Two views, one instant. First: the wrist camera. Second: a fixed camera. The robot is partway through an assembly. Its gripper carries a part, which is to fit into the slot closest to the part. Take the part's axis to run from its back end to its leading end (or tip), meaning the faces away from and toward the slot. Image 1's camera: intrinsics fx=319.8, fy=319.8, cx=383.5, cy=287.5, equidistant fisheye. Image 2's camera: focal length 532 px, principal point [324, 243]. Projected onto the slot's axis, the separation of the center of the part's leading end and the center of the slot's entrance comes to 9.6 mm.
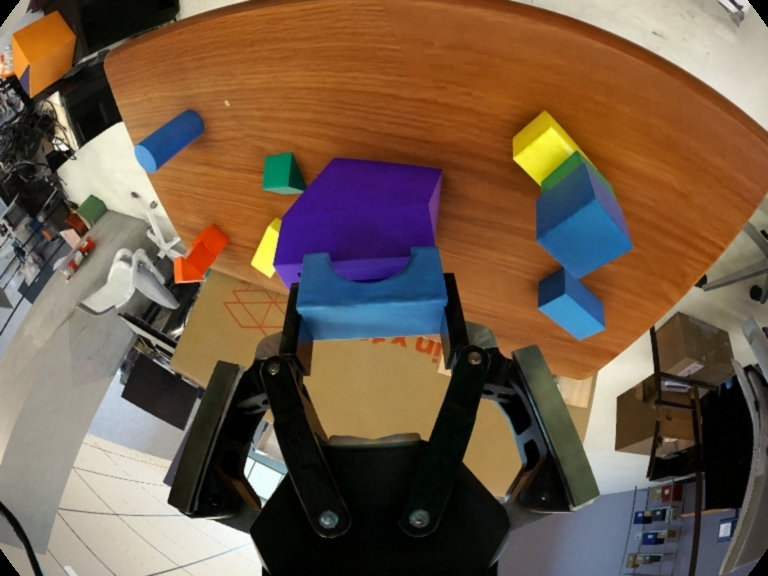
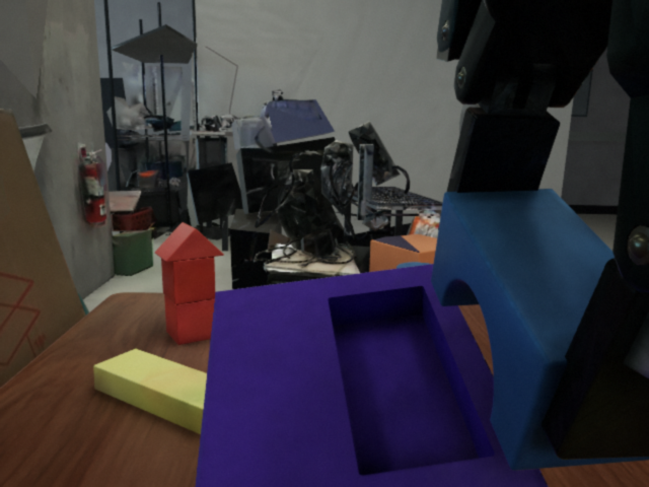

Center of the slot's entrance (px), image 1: [356, 283]
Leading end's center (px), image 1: [372, 269]
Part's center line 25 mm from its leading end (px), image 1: [373, 314]
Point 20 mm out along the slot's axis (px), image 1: [356, 315]
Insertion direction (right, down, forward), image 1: [-0.03, -0.86, 0.51]
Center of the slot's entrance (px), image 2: [397, 362]
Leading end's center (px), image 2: [521, 354]
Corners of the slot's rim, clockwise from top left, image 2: [327, 297], [422, 285], [496, 455], [359, 475]
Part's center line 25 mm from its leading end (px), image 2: [546, 270]
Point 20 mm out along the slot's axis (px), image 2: [396, 305]
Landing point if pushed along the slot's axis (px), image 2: [516, 382]
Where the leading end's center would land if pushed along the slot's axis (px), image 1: [372, 253]
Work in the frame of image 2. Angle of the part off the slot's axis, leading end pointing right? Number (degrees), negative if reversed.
-5.0
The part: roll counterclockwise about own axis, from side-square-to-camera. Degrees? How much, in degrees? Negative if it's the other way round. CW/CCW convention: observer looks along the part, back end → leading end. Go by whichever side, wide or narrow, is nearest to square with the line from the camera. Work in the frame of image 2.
32.8
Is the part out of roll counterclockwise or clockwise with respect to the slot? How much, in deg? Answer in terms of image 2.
Clockwise, 0.9°
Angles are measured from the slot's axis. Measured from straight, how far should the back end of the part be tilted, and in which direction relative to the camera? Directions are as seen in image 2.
1.6°, toward the camera
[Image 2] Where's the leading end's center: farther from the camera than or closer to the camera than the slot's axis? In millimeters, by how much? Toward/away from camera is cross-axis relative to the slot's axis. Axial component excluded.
Closer, 1.2 mm
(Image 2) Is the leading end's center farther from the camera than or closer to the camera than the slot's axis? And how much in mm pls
Closer, 1.2 mm
